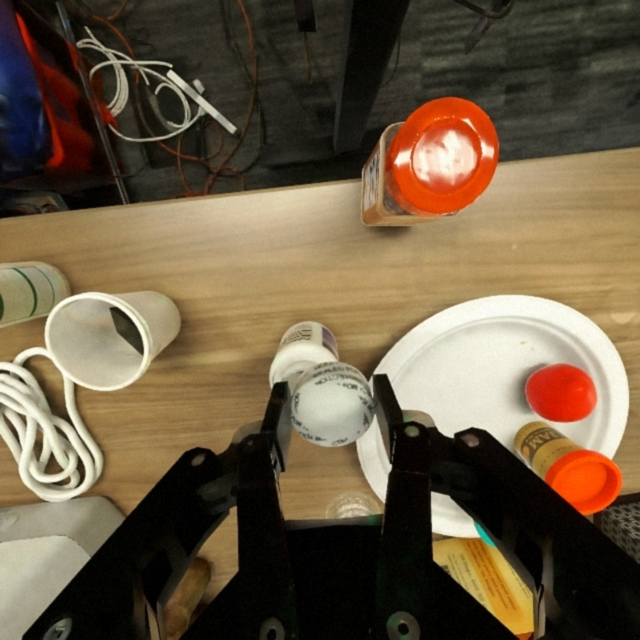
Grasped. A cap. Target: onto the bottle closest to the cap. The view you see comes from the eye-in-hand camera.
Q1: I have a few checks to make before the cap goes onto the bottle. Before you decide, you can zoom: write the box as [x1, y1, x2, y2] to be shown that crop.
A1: [230, 260, 430, 460]
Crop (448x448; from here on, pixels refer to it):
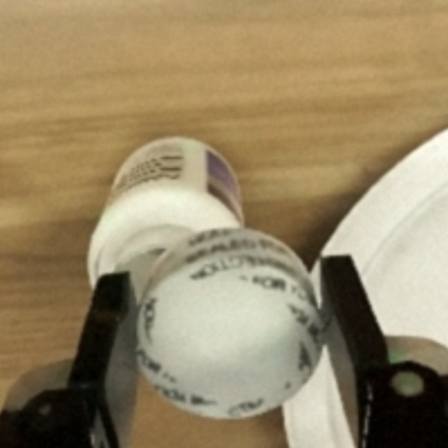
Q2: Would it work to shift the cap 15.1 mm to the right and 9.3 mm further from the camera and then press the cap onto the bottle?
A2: No. That move goes the wrong way. Tilt the cap's back end 5° nearer to the camera, pivoting on its leading end. Move the cap 15.1 mm to the left and 9.3 mm further from the camera. Then slide it straight on.
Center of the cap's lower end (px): (227, 300)
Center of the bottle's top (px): (164, 300)
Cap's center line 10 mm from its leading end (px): (229, 326)
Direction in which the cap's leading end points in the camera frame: [0.00, -0.33, 0.94]
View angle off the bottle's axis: 27°
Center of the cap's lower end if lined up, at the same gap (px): (160, 335)
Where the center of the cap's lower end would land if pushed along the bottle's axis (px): (224, 267)
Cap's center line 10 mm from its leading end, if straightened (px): (229, 322)
